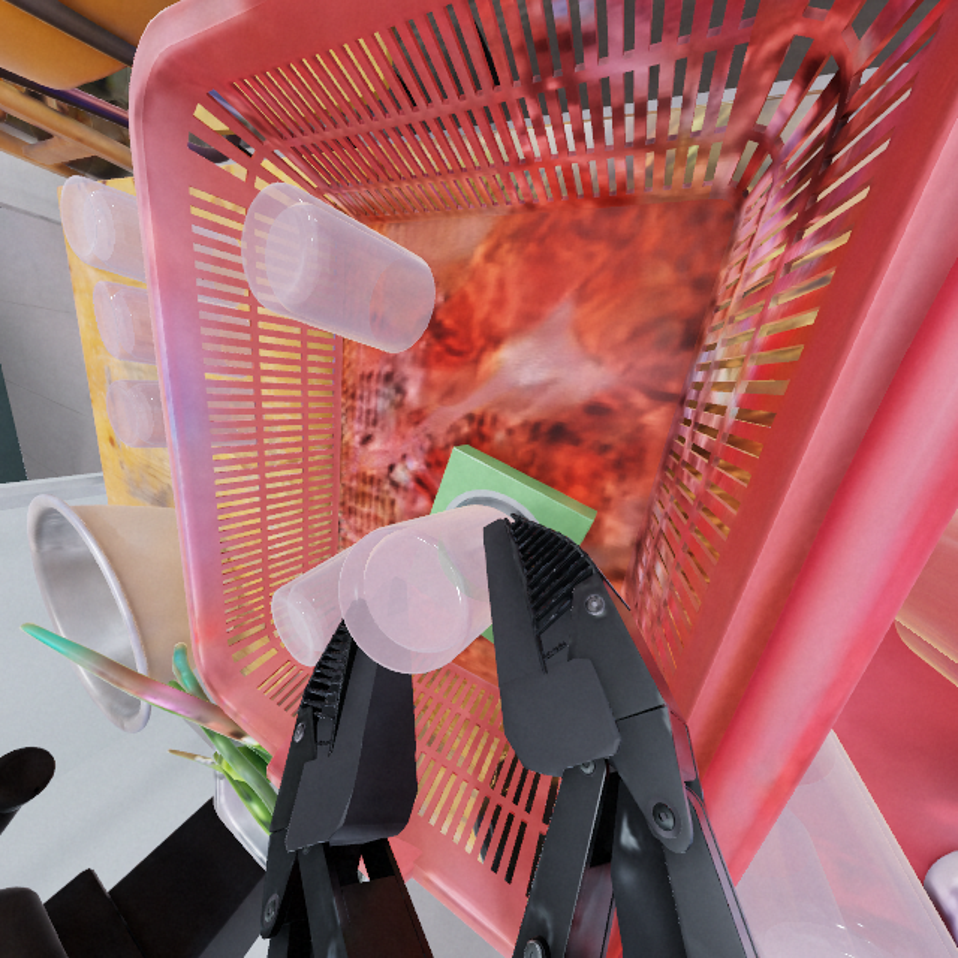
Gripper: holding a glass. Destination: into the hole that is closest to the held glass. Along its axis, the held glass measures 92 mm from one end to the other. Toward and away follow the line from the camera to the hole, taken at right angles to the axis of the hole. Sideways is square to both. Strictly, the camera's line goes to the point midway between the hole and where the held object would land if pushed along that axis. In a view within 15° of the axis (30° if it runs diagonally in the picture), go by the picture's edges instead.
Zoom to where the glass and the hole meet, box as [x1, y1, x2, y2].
[350, 410, 640, 700]
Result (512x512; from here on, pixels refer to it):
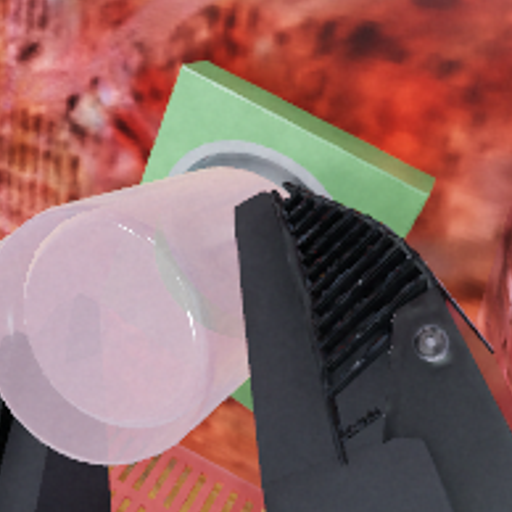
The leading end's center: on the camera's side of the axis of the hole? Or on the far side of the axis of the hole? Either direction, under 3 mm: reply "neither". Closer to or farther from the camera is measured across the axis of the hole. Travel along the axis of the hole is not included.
neither
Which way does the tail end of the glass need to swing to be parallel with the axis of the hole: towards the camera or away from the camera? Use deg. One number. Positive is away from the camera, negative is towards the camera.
14
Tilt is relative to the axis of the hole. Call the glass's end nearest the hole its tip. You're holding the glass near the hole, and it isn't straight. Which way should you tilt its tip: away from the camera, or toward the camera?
toward
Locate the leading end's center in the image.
(232, 254)
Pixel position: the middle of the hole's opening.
(250, 235)
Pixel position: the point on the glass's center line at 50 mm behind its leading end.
(170, 285)
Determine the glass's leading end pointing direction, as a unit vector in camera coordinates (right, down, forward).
[0.34, 0.06, 0.94]
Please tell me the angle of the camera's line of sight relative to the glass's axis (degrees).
21°
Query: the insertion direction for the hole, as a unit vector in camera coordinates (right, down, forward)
[0.43, -0.19, 0.88]
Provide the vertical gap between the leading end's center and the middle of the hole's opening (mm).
17 mm
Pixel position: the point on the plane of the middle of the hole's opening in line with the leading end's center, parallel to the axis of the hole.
(251, 236)
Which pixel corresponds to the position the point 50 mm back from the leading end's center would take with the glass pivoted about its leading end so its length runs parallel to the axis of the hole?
(154, 327)
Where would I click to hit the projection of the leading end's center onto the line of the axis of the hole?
(230, 253)
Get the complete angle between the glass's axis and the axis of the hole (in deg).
15°
